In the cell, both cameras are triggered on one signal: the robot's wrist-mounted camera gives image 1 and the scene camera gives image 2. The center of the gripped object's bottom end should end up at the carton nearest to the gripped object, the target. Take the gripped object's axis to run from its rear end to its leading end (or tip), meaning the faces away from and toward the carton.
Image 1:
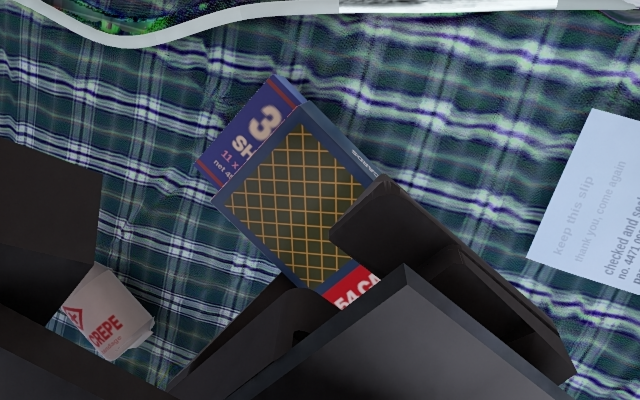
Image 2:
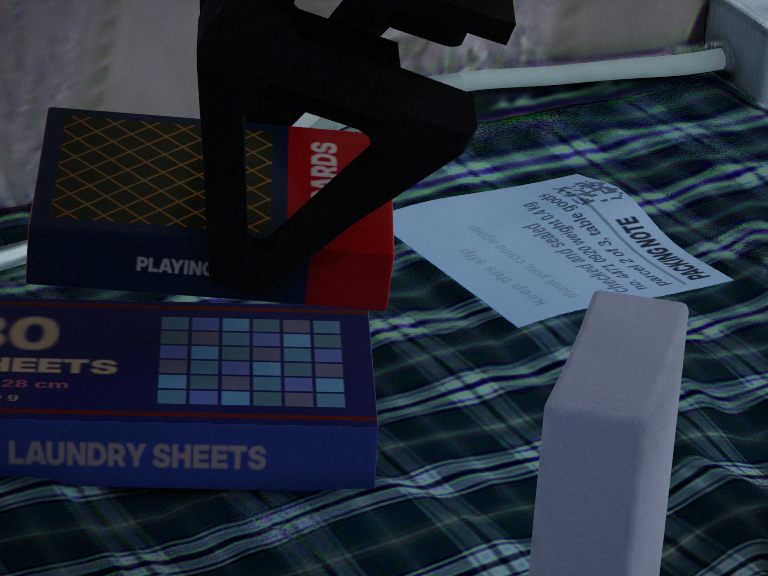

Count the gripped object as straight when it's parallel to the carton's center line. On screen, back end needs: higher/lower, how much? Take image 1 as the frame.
Higher, 7°

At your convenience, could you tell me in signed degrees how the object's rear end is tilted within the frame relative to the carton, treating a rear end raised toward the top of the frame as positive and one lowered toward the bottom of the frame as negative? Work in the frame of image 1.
-7°

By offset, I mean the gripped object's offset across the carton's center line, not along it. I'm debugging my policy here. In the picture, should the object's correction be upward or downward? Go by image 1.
Upward

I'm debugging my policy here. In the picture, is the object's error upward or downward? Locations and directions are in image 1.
Downward

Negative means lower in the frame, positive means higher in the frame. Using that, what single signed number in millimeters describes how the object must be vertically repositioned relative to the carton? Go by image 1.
+0.9 mm

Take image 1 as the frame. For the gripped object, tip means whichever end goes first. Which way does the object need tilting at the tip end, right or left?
Left

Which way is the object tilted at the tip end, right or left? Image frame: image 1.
Right

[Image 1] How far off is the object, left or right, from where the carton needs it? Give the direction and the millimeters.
19.7 mm right
